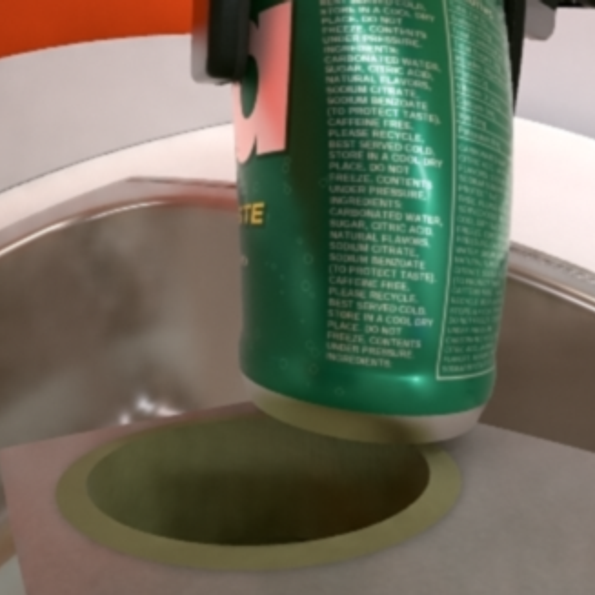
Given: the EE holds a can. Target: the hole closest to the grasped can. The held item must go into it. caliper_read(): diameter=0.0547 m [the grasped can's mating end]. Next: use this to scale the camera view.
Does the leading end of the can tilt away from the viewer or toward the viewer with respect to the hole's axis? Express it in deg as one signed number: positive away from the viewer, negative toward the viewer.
+8
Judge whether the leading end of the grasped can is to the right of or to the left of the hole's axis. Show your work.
Leading end at [363, 393], hole at [257, 459]
Gap along the axis ≈ 7.2 mm
Pushed straight in, it lands at [363, 425]
Its miss has a component of 104.8 px to the right
Scale that way ≈ 5.03 px/mm
Offset = 104.8 / 5.03 = 20.8 mm
=> Right
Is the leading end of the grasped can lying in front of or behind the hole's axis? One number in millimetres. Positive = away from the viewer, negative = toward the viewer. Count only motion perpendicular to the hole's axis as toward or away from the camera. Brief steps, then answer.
Leading end at [363, 393], hole at [257, 459]
Gap along the axis ≈ 7.2 mm
Pushed straight in, it lands at [363, 425]
Its miss has a component of 33.9 px away from the viewer
Scale that way ≈ 1.51 px/mm
Offset = 33.9 / 1.51 = 22.5 mm
=> +22.5
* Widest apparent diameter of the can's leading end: 236 px
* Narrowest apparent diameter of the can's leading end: 82 px
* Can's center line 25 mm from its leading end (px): [372, 276]
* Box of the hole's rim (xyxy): [86, 417, 428, 545]
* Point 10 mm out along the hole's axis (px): [255, 404]
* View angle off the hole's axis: 71°
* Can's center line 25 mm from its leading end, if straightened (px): [360, 276]
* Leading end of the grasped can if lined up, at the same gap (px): [255, 420]
